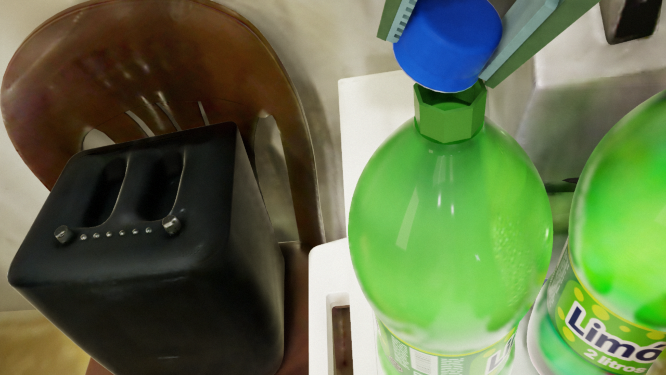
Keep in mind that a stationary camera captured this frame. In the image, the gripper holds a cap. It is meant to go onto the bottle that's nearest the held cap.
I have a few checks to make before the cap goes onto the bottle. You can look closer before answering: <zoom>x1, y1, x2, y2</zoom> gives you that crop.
<zoom>350, 0, 510, 160</zoom>
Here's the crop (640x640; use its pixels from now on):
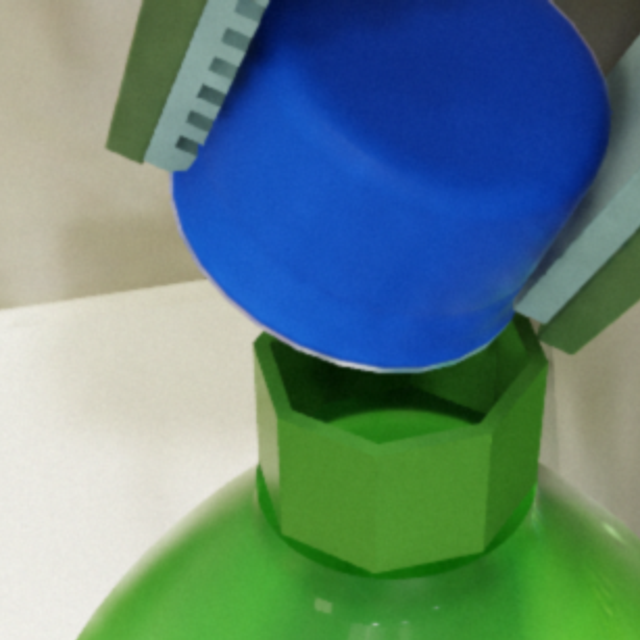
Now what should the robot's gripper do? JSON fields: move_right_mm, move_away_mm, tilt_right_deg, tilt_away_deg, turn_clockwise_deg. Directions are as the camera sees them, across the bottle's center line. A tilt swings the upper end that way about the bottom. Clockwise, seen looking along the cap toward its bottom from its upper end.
{"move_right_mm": 4.2, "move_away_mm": -3.1, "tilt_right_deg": -23, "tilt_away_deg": 6, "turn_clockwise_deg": 0}
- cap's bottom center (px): (348, 222)
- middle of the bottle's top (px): (397, 352)
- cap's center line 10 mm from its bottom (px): (397, 136)
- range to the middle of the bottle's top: 18.8 cm
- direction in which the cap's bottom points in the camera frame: [-0.22, 0.46, 0.86]
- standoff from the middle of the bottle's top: 12.0 mm
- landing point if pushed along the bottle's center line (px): (348, 329)
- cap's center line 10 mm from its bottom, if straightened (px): (347, 123)
